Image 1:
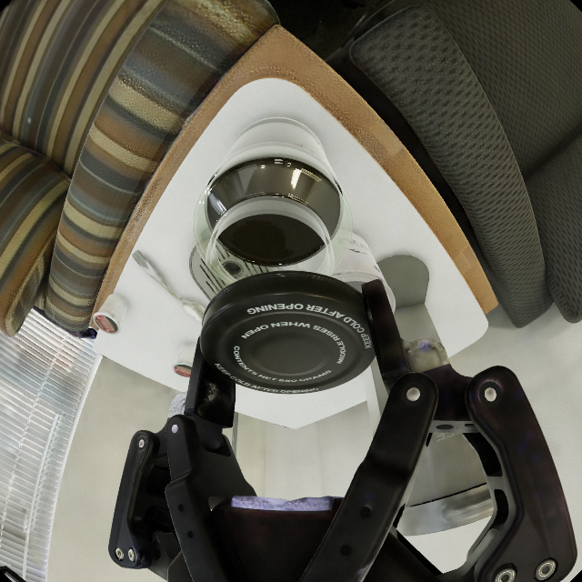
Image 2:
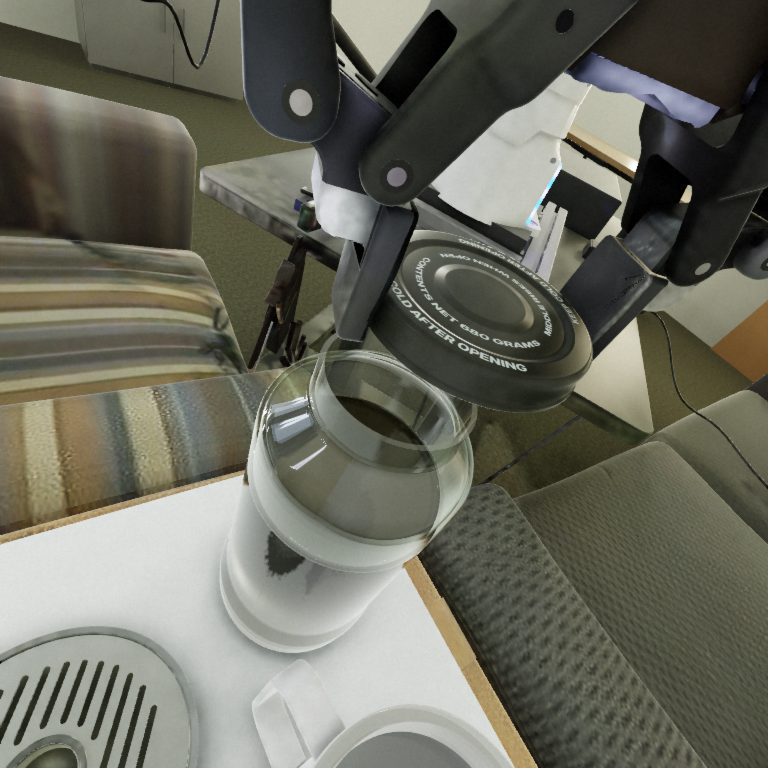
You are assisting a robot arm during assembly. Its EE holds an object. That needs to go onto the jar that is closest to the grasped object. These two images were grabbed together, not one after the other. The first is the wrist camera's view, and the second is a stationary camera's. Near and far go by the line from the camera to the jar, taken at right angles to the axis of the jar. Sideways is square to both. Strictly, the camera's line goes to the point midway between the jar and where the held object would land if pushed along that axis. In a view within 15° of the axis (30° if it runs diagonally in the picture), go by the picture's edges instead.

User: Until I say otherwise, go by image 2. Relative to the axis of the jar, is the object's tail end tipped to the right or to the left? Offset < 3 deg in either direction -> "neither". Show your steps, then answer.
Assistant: Leading end at [469, 321]
10 mm back along its center line: [486, 293]
If it were straight, that would be at [487, 293]
The difference has a component of 0.7 px to the left
At about 3.68 px/mm, that's 0.7 / 3.68 = 0.2 mm
Its tail end leans asin(0.2 / 10) = 1° that way, so its leading end points to the right
Final answer: neither
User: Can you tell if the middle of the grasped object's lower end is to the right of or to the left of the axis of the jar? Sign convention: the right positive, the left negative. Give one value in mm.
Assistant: +9.3
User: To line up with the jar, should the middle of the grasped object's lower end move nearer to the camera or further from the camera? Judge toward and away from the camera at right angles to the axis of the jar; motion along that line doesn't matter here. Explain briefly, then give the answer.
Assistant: Image 2: leading end at [469, 321], jar at [401, 379]
Image 1: leading end at [289, 336], jar at [269, 268]
Let g be the gap along the axis, d the offset away from image 2's camera, and s the offset to the right in image 2
s ≈ 9.3 mm
In image 2 it looks 24.2 mm out along the axis: 0.78 g + 0.63 d - 0.03 s = 24.2
In image 1 it looks 25.7 mm out along the axis: 0.62 g - 0.79 d + 0.03 s = 25.7
Solving: g = 35.1 mm, d = -4.6 mm
Final answer: Further
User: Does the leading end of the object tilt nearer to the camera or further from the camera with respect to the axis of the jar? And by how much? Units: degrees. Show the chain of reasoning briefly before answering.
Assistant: If it were straight, the object would be seen about 62° from end-on
It's seen about 60° from end-on
Its tail end leans 62 - 60 = 2° nearer to the camera, so its leading end points further from the camera
Final answer: Further, 2 deg
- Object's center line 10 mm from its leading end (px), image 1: [289, 358]
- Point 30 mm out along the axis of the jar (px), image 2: [438, 313]
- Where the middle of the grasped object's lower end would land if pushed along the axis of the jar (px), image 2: [420, 400]
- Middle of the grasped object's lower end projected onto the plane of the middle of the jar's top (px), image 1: [288, 277]
